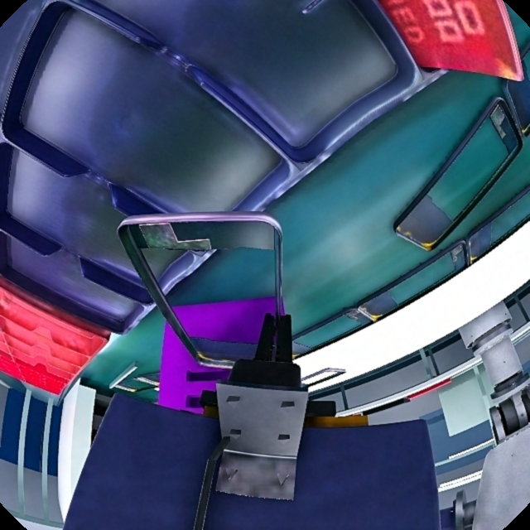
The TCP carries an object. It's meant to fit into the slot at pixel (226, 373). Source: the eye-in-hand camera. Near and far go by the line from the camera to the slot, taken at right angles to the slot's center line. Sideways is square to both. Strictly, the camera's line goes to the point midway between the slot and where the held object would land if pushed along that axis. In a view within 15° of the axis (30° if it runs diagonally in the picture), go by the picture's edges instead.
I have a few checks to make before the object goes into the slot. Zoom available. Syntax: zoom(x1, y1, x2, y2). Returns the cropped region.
zoom(90, 150, 330, 390)
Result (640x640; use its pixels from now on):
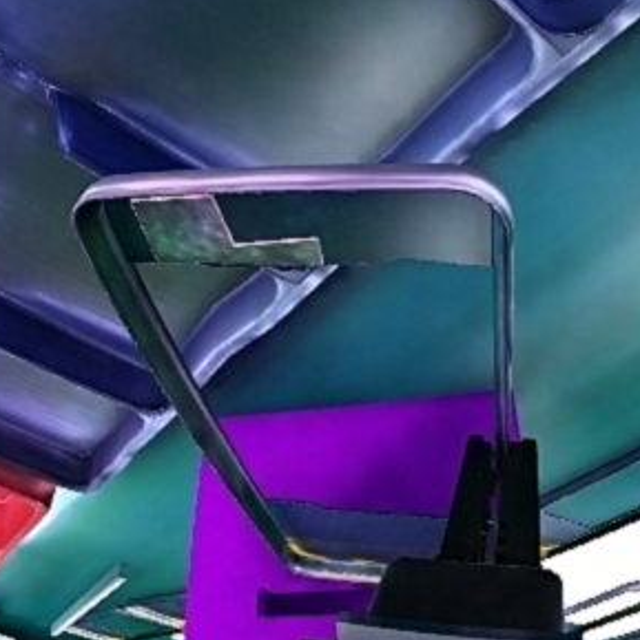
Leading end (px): (395, 576)
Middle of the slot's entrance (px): (364, 596)
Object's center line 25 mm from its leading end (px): (384, 549)
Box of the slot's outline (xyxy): [256, 570, 478, 617]
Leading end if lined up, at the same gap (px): (362, 592)
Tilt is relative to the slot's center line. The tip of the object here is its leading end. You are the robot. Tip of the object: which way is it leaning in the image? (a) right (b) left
b
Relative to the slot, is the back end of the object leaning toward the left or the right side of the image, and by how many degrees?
Toward the right side, 2 degrees
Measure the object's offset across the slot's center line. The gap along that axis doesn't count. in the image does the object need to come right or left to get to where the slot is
left
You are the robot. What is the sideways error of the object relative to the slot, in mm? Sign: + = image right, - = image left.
+13.3 mm
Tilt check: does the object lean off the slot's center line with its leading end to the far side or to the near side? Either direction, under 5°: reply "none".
none
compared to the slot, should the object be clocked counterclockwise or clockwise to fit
counterclockwise
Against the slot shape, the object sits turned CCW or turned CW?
CW
